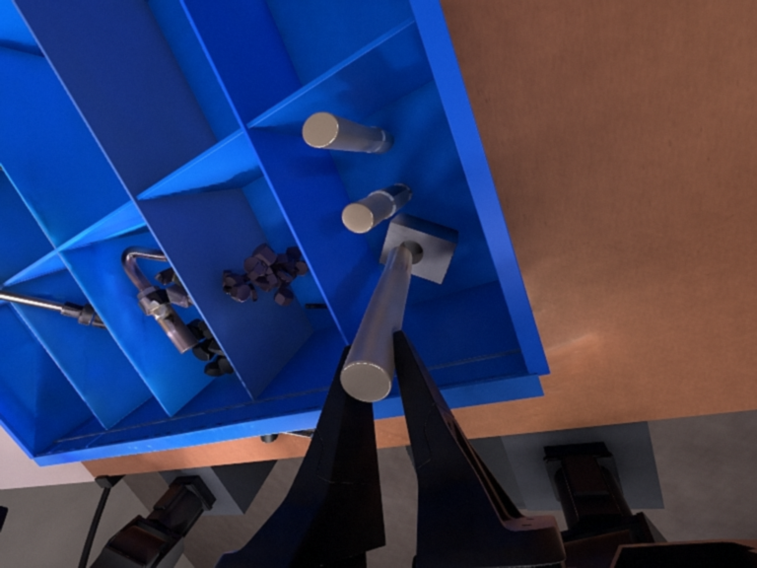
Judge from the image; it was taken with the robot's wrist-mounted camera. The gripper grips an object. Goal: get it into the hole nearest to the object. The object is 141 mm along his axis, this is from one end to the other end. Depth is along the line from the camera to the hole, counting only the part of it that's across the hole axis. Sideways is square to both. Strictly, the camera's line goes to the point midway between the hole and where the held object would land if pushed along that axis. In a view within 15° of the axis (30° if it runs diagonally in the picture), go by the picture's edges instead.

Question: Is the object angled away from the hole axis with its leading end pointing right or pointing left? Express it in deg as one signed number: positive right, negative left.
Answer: -5
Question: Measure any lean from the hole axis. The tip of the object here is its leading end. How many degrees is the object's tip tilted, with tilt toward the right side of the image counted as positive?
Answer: -5°
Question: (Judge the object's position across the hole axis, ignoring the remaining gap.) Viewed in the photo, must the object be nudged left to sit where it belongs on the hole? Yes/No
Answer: No
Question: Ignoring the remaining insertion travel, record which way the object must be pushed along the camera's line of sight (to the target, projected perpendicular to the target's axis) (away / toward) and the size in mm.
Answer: Toward, 4 mm
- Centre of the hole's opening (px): [410, 252]
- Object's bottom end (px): [400, 256]
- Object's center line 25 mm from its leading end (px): [397, 268]
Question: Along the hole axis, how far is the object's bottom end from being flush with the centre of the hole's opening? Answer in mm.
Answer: Hard to tell at this size: probably 0 to 16 mm. A closer look would help.
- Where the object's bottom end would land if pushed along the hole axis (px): [402, 253]
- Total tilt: 6°
